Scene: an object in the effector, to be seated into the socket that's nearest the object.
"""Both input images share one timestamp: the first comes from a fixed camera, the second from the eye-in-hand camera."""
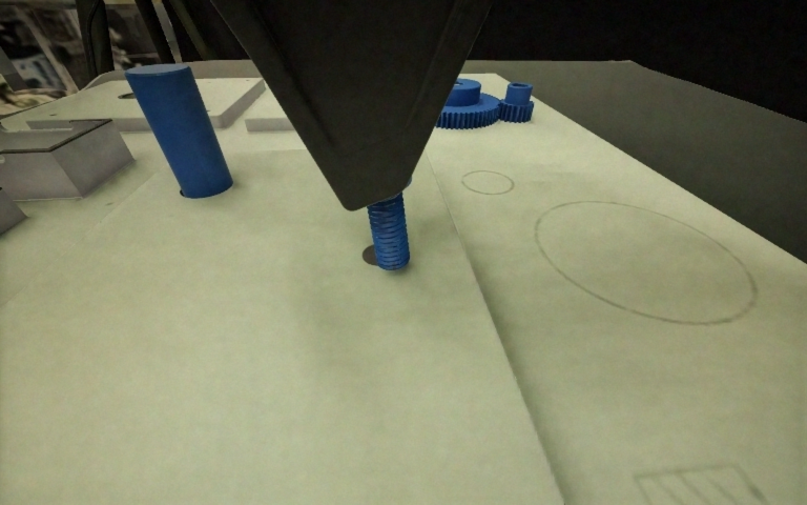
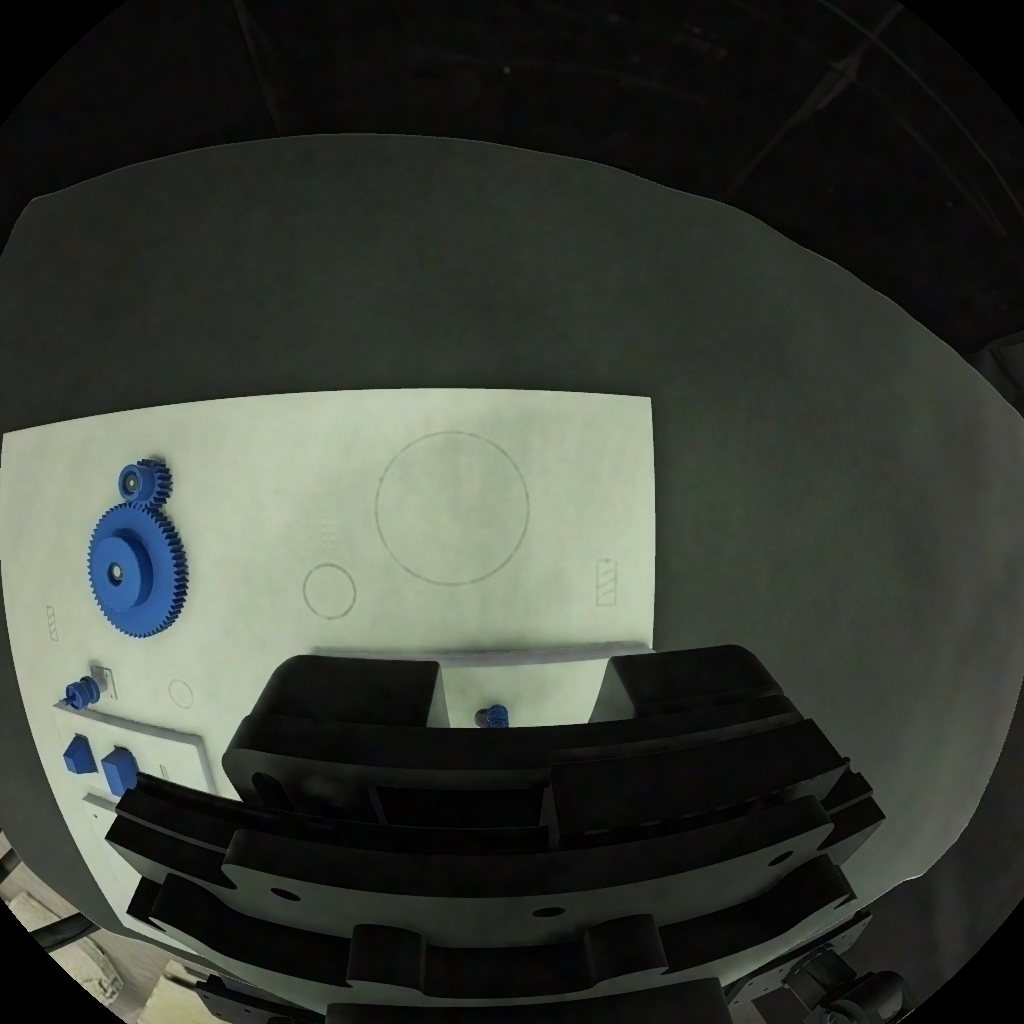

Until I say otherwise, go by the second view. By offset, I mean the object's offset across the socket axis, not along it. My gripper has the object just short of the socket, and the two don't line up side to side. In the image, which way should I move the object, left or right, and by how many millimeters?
Left, 5 mm
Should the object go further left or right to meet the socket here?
left
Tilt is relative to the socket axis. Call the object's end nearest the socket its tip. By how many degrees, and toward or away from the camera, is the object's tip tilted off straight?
5 degrees, toward the camera.
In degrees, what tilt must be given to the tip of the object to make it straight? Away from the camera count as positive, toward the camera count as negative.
+5°
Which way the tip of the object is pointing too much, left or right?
It points too much to the right.
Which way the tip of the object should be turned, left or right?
It should be turned to the left.
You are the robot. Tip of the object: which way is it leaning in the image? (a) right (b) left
a
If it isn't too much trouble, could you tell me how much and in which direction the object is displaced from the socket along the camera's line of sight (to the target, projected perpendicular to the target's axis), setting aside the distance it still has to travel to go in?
3 mm toward the camera
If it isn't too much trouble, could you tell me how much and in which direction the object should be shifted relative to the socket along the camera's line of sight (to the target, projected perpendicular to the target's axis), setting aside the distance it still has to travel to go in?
3 mm away from the camera
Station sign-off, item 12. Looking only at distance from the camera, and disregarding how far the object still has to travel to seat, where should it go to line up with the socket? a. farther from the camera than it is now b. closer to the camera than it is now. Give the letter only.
a
